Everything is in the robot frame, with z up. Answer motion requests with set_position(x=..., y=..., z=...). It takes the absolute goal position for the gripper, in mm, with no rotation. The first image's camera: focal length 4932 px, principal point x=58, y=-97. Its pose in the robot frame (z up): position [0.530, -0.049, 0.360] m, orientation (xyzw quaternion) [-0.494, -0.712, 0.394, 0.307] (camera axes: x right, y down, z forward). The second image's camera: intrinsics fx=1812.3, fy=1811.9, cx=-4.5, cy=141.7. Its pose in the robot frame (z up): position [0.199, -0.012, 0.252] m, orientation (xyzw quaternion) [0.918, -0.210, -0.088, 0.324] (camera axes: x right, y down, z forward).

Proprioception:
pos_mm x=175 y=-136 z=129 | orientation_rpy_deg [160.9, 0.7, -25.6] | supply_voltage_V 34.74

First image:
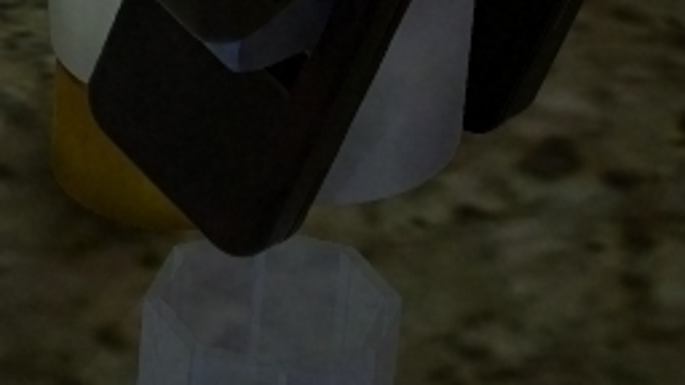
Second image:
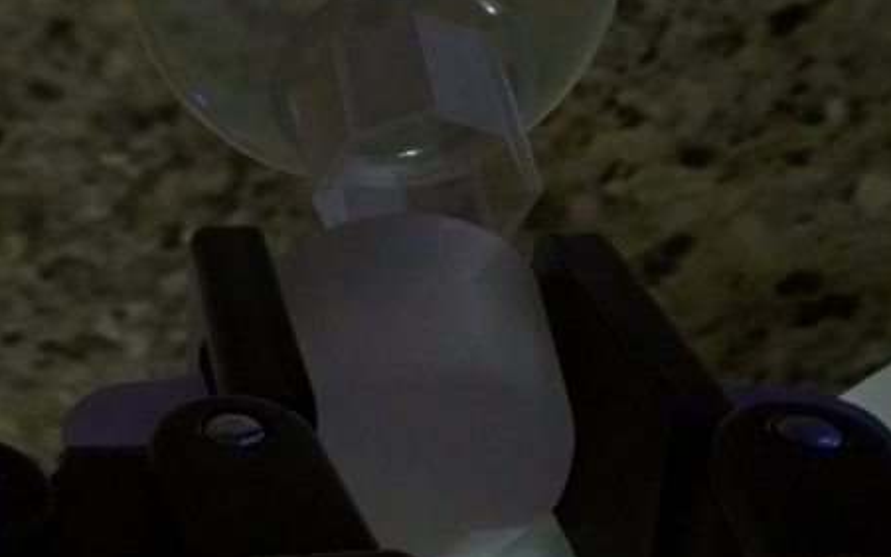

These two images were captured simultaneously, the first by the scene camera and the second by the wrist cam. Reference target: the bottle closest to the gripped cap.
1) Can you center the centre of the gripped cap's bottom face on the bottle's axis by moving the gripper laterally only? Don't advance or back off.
set_position(x=181, y=-136, z=129)
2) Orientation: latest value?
[160.9, 0.7, -25.6]
